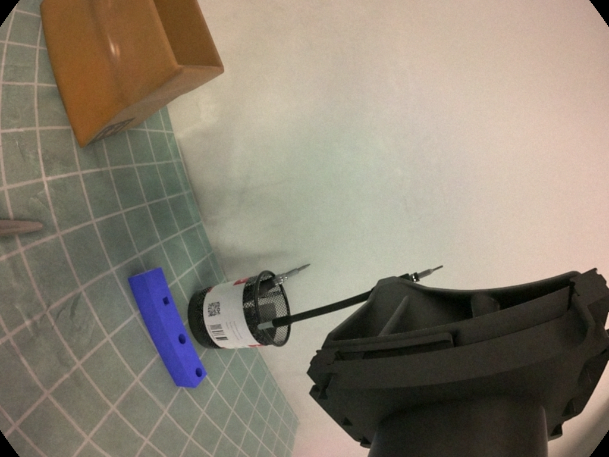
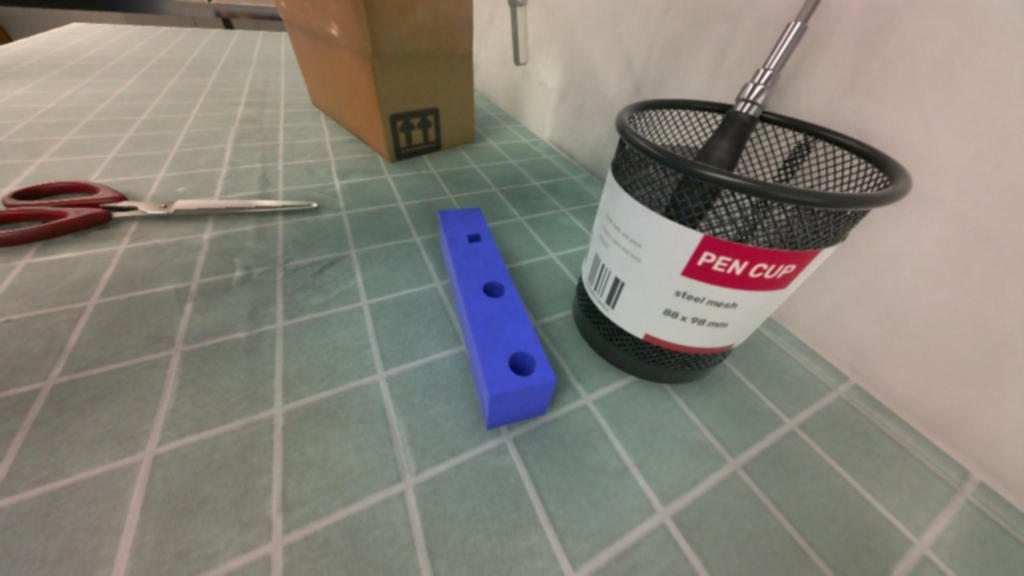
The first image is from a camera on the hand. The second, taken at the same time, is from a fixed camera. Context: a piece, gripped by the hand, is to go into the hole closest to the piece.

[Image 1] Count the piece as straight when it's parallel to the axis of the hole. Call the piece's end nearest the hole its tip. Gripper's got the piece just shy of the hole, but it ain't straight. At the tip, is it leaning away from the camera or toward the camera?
Away
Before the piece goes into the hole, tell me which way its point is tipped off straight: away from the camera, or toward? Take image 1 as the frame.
Away
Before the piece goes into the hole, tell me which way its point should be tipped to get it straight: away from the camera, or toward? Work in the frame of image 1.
Toward
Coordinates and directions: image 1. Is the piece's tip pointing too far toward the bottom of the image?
Yes
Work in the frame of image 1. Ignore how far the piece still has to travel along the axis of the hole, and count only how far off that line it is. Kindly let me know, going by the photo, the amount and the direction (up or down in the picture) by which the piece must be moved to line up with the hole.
Down, 4.0 mm
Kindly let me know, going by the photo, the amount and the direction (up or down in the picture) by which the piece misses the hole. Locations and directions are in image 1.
Up, 4.0 mm
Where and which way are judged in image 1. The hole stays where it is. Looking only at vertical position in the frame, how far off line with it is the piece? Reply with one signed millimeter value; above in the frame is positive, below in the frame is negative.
+4.0 mm
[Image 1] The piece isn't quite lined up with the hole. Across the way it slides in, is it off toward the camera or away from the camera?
away
